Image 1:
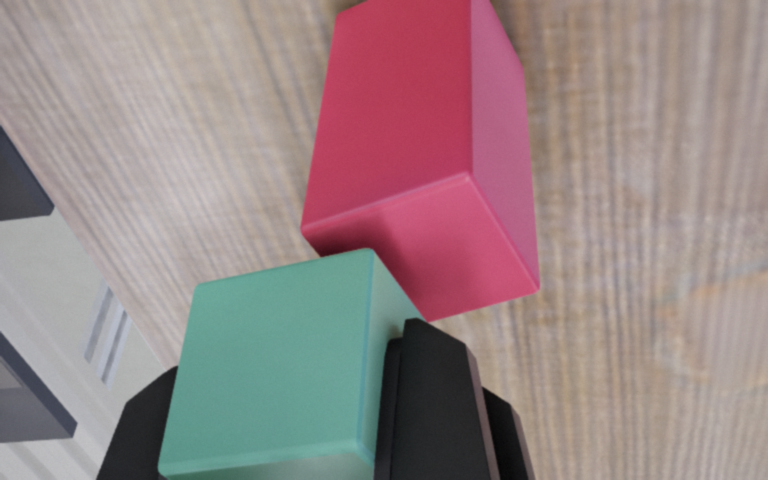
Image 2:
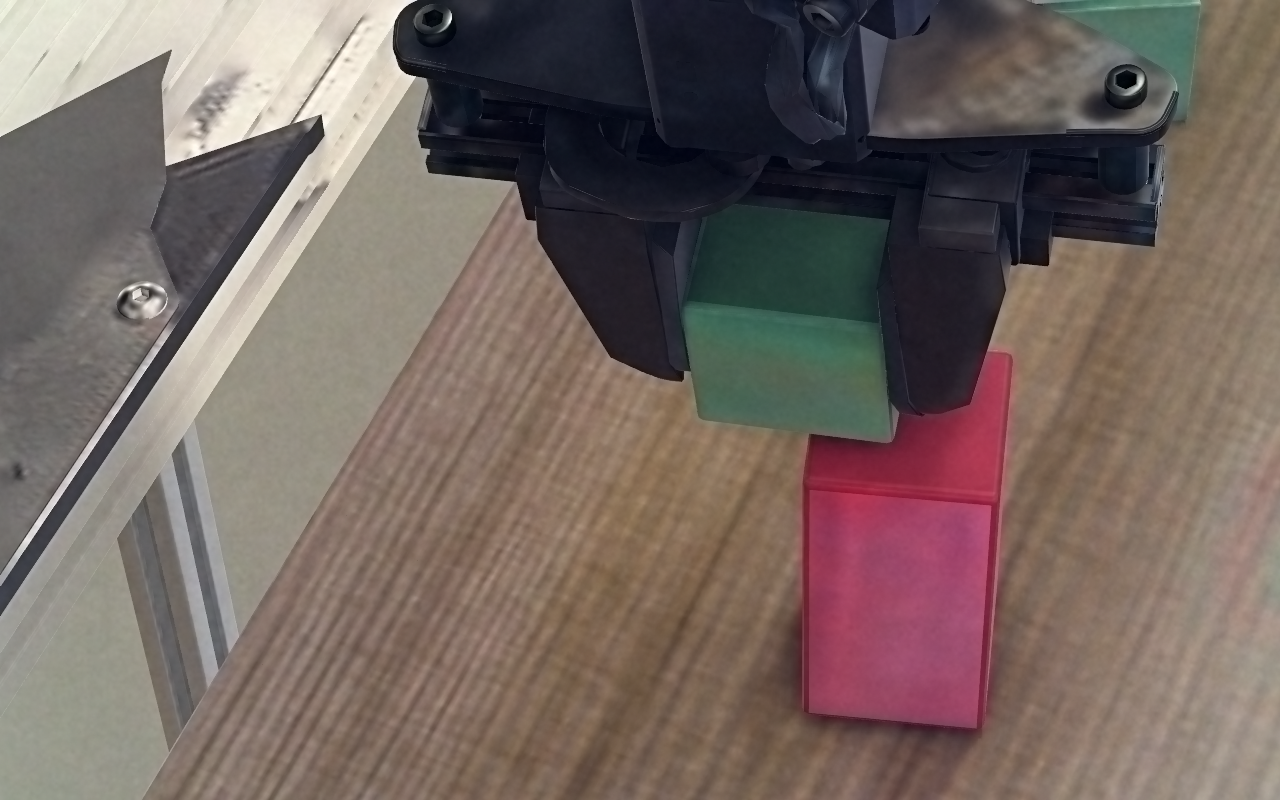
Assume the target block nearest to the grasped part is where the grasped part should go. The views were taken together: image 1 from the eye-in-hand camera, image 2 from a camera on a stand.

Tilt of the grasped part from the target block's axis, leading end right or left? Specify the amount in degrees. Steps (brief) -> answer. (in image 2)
Leading end at (812, 352)
20 mm back along its center line: (804, 274)
If it were straight, that would be at (813, 262)
The difference has a component of 8.6 px left
At about 6.97 px/mm, that's 8.6 / 6.97 = 1.2 mm
Its back end leans asin(1.2 / 20) = 3° that way, so its leading end points right
Final answer: right, 3 degrees
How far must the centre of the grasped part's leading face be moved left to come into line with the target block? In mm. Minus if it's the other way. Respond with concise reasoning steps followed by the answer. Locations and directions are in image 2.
Leading end at (812, 352), target block at (909, 414)
Gap along the axis ≈ 7.8 mm
Pushed straight on, it lands at (812, 386)
Its miss has a component of 97.2 px left
Scale that way ≈ 6.72 px/mm
Offset = 97.2 / 6.72 = 14.5 mm
Final answer: -14.5
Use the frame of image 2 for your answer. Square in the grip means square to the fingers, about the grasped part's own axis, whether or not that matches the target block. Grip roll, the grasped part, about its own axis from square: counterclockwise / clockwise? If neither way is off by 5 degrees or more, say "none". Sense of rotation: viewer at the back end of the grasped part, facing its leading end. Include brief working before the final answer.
Across its leading end, its midline runs from (716, 340) to (910, 364)
Square in the fingers, that would run from (716, 342) to (910, 363)
So it's rolled about 1° clockwise
Final answer: none
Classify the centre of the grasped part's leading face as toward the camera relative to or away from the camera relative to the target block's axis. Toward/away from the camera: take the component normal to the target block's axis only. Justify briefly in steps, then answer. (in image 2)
Image 2: leading end at (812, 352), target block at (909, 414)
Image 1: leading end at (324, 313), target block at (422, 264)
Let g be the gap along the axis, d the offset away from image 2's camera, and s the offset to the right in image 2
s ≈ -14.5 mm
In image 2 it looks 8.6 mm out along the axis: 0.63 g + 0.77 d + 0.02 s = 8.6
In image 1 it looks 8.1 mm out along the axis: 0.75 g - 0.56 d - 0.35 s = 8.1
Solving: g = 7.9 mm, d = 5.1 mm
Final answer: away
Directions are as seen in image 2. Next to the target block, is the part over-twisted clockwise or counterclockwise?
clockwise
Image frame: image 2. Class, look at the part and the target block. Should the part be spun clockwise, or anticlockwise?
anticlockwise
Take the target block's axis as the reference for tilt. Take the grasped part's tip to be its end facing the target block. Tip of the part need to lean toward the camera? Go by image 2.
Yes
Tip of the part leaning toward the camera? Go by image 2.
No
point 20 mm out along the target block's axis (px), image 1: (418, 369)
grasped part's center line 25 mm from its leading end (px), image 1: (308, 467)
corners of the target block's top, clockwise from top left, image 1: (295, 232), (469, 173), (543, 295), (384, 338)
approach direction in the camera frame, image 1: [0.06, -0.73, 0.68]
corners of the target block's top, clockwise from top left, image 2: (821, 331), (1014, 347), (1000, 500), (801, 483)
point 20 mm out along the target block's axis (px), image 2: (912, 326)
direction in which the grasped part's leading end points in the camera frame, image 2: [0.10, 0.55, 0.83]
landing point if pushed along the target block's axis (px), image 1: (329, 275)
